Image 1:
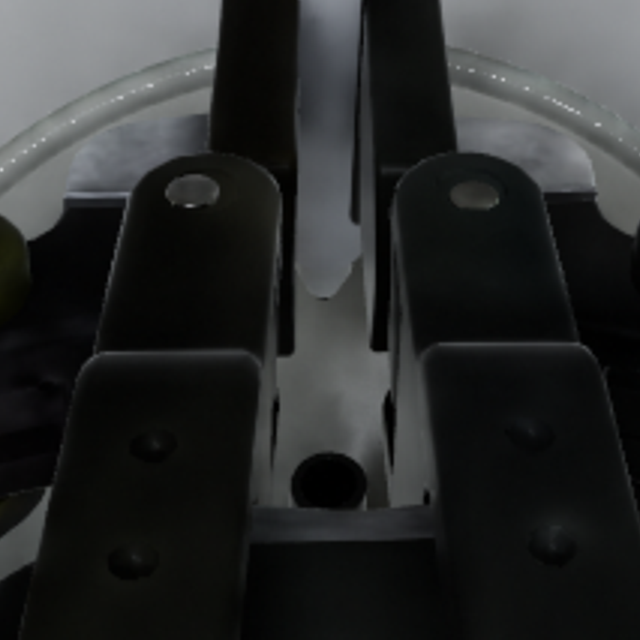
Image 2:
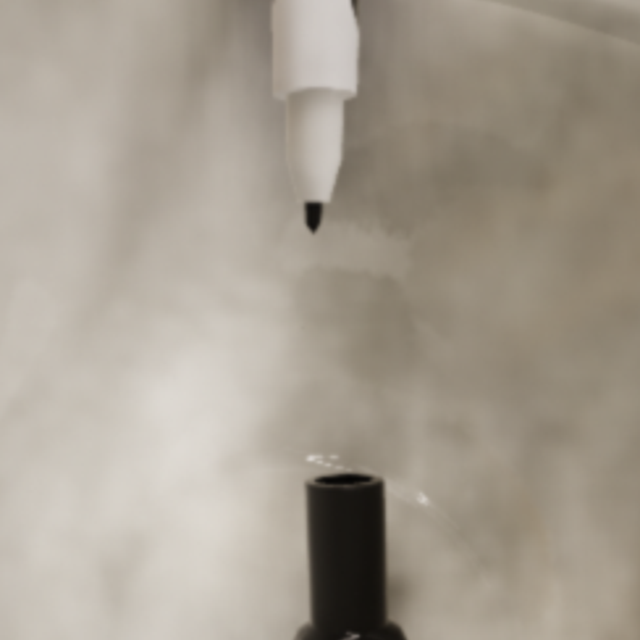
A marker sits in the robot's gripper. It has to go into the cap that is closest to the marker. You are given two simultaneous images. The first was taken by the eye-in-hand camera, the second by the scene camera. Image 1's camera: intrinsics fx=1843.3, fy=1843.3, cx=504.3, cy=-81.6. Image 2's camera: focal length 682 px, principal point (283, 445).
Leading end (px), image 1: (322, 299)
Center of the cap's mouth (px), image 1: (328, 483)
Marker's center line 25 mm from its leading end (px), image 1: (326, 192)
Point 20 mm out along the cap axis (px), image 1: (332, 387)
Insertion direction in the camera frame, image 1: [-0.08, 0.79, 0.61]
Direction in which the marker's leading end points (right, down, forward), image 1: [-0.09, 0.64, 0.76]
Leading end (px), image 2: (313, 235)
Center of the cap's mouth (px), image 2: (344, 479)
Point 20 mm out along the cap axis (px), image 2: (338, 317)
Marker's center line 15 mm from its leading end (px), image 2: (314, 104)
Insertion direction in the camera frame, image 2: [0.04, 0.99, 0.11]
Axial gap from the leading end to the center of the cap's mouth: 30.7 mm
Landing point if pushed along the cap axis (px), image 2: (322, 474)
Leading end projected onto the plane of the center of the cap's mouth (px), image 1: (317, 450)
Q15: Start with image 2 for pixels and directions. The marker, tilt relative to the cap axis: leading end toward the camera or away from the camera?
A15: Away
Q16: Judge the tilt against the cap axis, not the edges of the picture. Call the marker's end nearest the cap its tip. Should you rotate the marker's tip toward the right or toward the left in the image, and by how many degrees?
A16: Toward the right, 3°
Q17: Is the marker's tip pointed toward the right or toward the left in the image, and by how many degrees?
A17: Toward the left, 3°
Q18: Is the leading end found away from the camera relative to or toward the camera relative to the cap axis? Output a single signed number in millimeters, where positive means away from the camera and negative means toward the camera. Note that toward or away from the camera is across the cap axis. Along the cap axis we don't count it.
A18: 4.5
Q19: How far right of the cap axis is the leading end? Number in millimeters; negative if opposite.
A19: -2.8
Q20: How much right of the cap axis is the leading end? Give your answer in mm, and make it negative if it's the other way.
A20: -2.8
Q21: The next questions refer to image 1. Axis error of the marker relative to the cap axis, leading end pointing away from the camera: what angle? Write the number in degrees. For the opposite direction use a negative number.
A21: 12
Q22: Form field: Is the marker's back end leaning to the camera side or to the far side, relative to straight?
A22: The back end leans 12° to the camera side.
